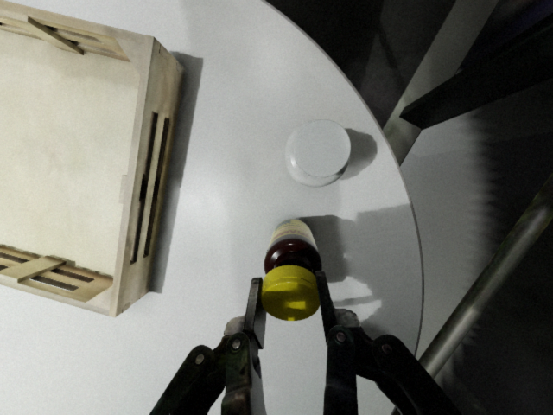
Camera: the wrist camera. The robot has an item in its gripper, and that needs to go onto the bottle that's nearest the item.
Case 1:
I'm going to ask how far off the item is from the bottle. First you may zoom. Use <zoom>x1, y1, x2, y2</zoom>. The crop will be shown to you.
<zoom>260, 240, 360, 340</zoom>
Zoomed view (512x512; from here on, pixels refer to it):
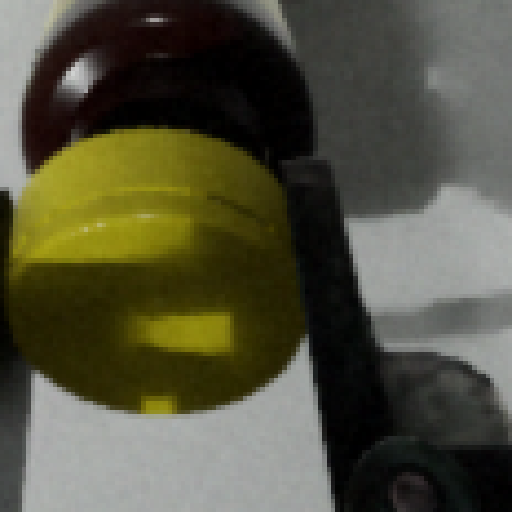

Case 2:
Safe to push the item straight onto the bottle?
Not yet. Swing the item's rear end 19 degrees towards the camera, pivoting on its leading end. Shift the item 2.0 mm right. Then slide it straight on.
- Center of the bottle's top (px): [168, 197]
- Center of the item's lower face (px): [154, 232]
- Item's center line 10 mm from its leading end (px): [154, 294]
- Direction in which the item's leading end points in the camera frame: [0.06, -0.47, 0.88]
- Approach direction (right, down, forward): [0.07, -0.15, 0.99]
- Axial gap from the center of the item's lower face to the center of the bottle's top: 9.2 mm
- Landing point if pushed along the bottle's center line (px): [154, 199]
